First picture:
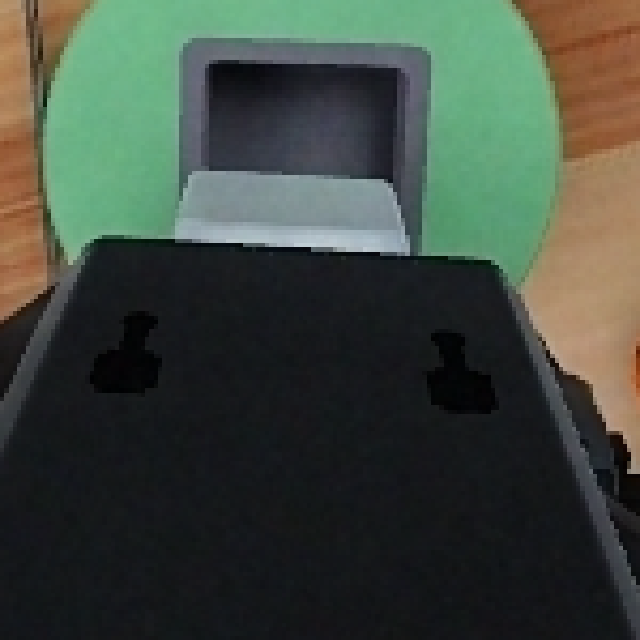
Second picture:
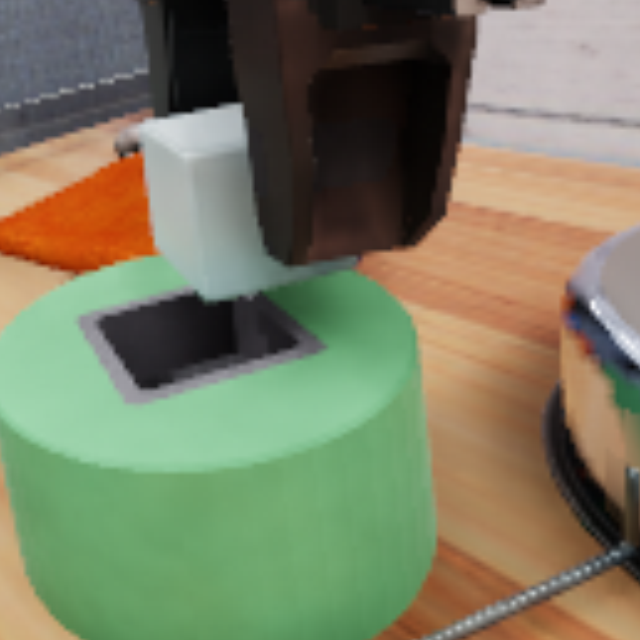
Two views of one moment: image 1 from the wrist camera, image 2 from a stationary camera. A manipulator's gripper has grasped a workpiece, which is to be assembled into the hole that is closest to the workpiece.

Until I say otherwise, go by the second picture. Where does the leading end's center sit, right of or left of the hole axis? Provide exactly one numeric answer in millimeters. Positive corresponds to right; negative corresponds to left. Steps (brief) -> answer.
Leading end at (249, 259), hole at (190, 331)
Gap along the axis ≈ 10.6 mm
Pushed straight in, it lands at (257, 318)
Its miss has a component of 68.6 px right
Scale that way ≈ 6.19 px/mm
Offset = 68.6 / 6.19 = 11.1 mm
Answer: 11.1
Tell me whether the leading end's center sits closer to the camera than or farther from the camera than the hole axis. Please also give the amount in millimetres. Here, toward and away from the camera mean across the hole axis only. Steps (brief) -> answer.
The second picture: leading end at (249, 259), hole at (190, 331)
The first picture: leading end at (285, 269), hole at (302, 163)
Let g be the gap along the axis, d the offset away from the second picture's camera, and s the offset to the right in the second picture
s ≈ 11.1 mm
In the second picture it looks 10.1 mm out along the axis: 0.88 g + 0.47 d - 0.02 s = 10.1
In the first picture it looks -2.8 mm across the axis (right is positive): 0.9 d - 0.43 s = -2.8
Solving: g = 10.6 mm, d = 2.2 mm
Answer: 2.2 mm farther
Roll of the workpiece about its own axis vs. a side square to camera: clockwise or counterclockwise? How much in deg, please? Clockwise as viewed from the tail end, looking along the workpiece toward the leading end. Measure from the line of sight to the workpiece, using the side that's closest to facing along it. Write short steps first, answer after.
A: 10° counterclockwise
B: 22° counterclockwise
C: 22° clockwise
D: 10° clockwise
Across its leading end, its midline runs from (177, 276) to (320, 242)
Square to the camera, that would run from (172, 265) to (329, 253)
So it's rolled about 22° counterclockwise
Answer: B
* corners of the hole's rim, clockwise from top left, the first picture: (203, 60), (409, 67), (397, 262), (200, 256)
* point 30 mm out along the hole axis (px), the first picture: (305, 225)
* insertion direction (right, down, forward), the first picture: [-0.01, -0.29, 0.96]
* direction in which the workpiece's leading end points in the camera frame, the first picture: [0.00, -0.31, 0.95]
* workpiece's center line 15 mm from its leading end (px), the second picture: (239, 172)
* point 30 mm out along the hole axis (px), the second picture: (163, 158)
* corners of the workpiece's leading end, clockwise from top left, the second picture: (153, 249), (285, 219), (362, 270), (206, 308)
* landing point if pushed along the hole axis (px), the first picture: (285, 244)
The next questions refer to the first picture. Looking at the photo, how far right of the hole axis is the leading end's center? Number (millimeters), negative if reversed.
-2.3
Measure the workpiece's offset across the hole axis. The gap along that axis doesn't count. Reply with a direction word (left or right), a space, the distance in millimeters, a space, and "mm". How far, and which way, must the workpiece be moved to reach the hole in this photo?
right 2.3 mm
